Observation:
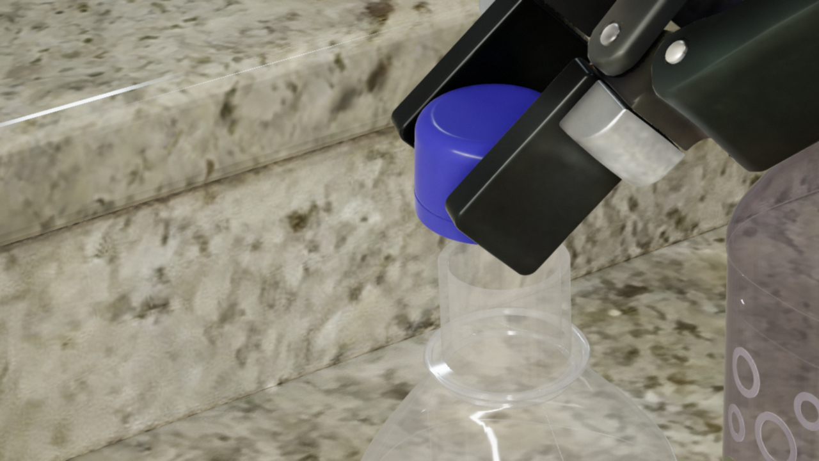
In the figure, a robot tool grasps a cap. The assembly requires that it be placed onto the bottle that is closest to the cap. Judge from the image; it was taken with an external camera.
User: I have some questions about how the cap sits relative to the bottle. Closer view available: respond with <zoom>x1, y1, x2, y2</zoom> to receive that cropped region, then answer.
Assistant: <zoom>380, 100, 640, 360</zoom>
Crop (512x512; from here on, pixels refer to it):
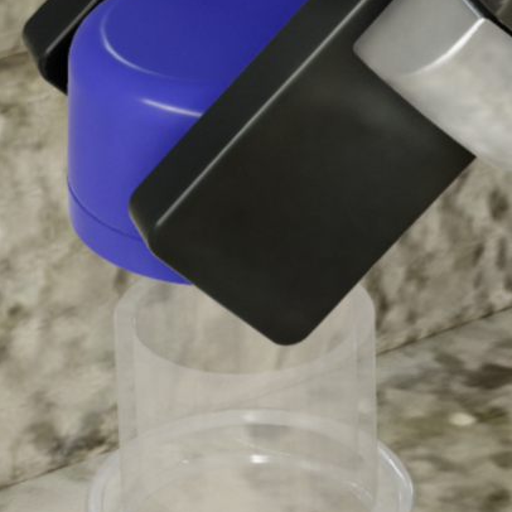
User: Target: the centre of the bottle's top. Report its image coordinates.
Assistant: [243, 315]
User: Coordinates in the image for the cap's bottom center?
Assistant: [222, 207]
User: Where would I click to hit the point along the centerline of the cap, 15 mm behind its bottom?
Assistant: [220, 71]
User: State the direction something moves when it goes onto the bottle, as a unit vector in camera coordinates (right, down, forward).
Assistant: [0.05, 0.87, 0.50]
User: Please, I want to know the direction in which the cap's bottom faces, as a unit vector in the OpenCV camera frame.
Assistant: [0.03, 0.85, 0.52]
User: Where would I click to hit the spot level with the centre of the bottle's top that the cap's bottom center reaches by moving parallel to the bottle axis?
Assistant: [225, 282]
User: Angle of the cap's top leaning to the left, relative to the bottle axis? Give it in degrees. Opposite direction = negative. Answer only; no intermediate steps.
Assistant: -1.0
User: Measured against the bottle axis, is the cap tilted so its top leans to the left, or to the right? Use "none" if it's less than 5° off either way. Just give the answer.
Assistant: none
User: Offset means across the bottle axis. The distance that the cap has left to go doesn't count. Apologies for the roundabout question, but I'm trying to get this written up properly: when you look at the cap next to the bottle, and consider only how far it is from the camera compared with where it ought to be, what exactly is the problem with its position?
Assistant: It's too far from the camera
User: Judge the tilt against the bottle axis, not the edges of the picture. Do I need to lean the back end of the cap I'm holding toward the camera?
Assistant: No.
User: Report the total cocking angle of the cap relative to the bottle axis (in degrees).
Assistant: 1.9°
